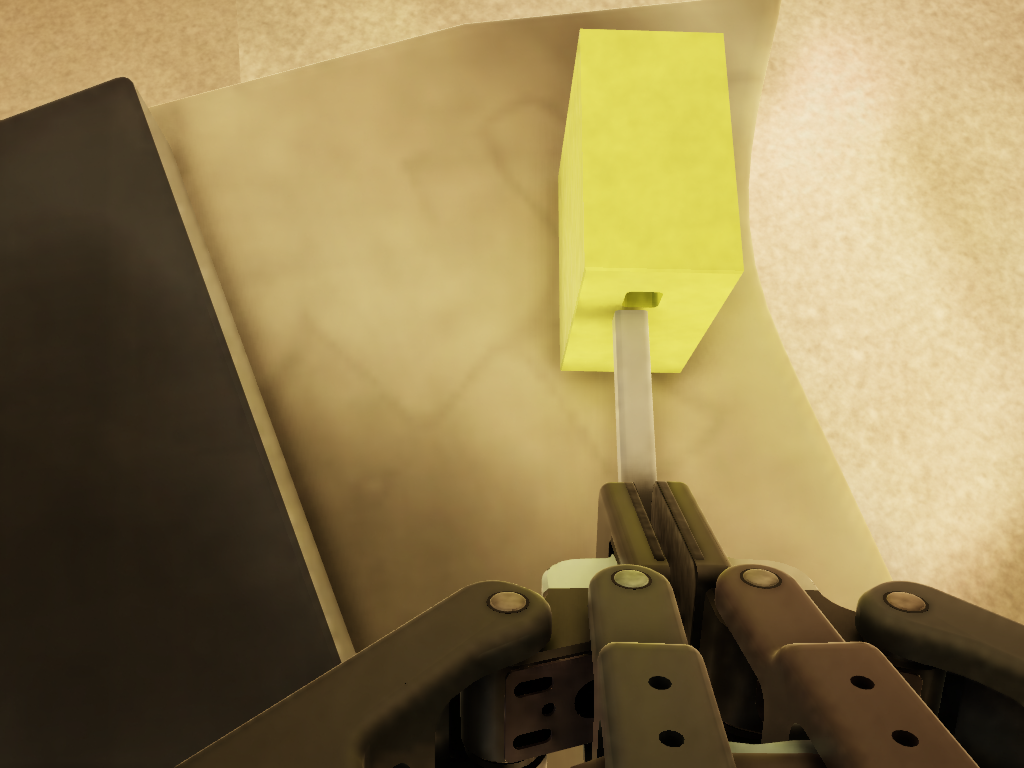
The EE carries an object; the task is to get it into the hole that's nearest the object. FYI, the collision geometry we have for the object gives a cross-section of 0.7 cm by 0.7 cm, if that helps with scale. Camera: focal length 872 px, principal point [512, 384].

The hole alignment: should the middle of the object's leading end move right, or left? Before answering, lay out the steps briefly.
Leading end at [629, 317], hole at [642, 299]
Gap along the axis ≈ 1.5 mm
Pushed straight in, it lands at [629, 310]
Its miss has a component of 13.2 px left
Scale that way ≈ 4.78 px/mm
Offset = 13.2 / 4.78 = 2.8 mm
Answer: right

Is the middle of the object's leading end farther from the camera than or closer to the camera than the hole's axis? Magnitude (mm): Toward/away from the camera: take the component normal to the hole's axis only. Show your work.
Leading end at [629, 317], hole at [642, 299]
Gap along the axis ≈ 1.5 mm
Pushed straight in, it lands at [629, 310]
Its miss has a component of 10.3 px farther from the camera
Scale that way ≈ 1.95 px/mm
Offset = 10.3 / 1.95 = 5.3 mm
Answer: 5.3 mm farther
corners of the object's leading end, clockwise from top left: [615, 309], [648, 310], [643, 324], [611, 323]
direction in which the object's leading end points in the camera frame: [0.01, -0.94, 0.35]
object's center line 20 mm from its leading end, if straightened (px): [633, 406]
